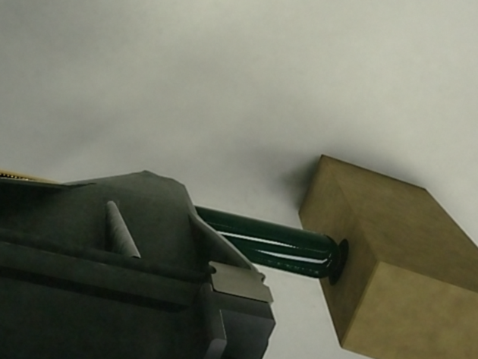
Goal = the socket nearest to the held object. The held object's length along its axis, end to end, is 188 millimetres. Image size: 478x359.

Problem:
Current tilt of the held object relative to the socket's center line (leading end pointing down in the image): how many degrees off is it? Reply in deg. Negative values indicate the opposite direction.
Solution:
-4
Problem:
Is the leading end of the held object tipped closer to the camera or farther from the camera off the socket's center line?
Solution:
Farther
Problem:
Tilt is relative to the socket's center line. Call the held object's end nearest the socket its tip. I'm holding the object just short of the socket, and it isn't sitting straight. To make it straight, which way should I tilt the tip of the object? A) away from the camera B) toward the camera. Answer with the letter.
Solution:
B
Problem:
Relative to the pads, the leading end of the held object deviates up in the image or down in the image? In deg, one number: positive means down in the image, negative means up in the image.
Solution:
-1
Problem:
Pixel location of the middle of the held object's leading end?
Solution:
(336, 260)
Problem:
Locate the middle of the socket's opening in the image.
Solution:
(338, 262)
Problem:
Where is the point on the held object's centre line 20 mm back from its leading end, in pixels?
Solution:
(279, 246)
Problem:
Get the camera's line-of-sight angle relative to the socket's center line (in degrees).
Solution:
70
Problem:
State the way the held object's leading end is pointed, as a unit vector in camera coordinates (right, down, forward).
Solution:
[0.94, 0.28, 0.20]
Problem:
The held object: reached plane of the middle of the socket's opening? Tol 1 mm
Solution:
Yes
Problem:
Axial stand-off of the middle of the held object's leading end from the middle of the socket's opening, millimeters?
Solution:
1 mm
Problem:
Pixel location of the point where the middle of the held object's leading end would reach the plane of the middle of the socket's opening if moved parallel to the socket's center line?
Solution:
(338, 261)
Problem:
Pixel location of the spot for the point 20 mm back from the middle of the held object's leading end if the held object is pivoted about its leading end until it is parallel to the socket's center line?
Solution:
(277, 241)
